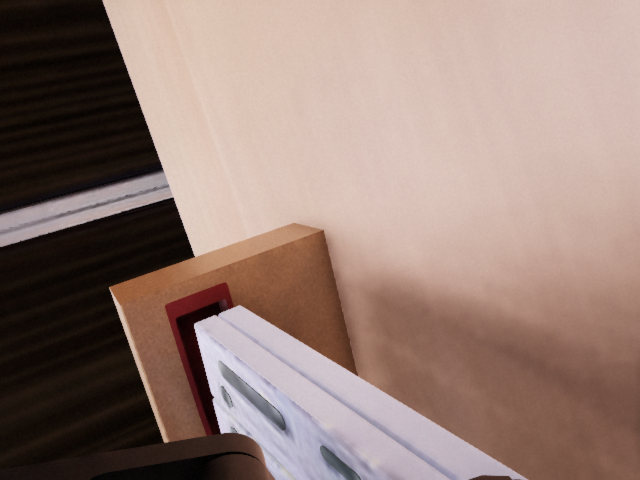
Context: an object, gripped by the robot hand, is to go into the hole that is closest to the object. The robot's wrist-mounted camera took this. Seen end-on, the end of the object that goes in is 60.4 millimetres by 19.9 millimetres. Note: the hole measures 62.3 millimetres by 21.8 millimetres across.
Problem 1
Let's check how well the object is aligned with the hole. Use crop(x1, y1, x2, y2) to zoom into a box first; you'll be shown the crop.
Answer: crop(70, 140, 410, 480)
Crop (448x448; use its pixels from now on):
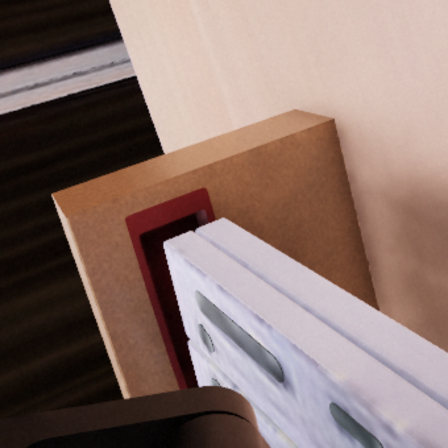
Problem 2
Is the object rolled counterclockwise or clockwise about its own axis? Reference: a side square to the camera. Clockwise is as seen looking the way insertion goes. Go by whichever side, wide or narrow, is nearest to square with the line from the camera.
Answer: Clockwise
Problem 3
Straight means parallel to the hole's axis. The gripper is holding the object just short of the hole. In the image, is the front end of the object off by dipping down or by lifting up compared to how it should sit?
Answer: up
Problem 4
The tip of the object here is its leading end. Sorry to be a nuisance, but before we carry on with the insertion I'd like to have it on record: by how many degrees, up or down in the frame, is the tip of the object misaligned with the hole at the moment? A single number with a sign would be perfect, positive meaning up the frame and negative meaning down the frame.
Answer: +3°
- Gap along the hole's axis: 14.9 mm
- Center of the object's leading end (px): (214, 319)
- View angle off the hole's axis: 28°
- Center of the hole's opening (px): (199, 311)
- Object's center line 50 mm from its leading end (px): (305, 399)
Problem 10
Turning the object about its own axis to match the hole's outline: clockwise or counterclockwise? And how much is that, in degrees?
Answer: Counterclockwise, 2°
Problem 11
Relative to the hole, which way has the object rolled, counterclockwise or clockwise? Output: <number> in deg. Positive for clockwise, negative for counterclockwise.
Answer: 2
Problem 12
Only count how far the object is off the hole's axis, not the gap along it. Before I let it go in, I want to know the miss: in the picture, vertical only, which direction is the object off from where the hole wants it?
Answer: Up
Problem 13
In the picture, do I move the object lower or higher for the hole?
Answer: Move it lower in the picture.
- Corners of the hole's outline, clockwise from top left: (137, 235), (204, 208), (255, 379), (194, 410)
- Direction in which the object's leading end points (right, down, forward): [-0.56, -0.17, 0.81]
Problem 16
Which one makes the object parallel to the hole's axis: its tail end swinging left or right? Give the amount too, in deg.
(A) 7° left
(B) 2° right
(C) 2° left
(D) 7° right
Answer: A
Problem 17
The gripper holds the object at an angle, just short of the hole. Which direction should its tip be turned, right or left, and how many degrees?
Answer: Right, 7 degrees
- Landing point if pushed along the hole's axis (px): (199, 302)
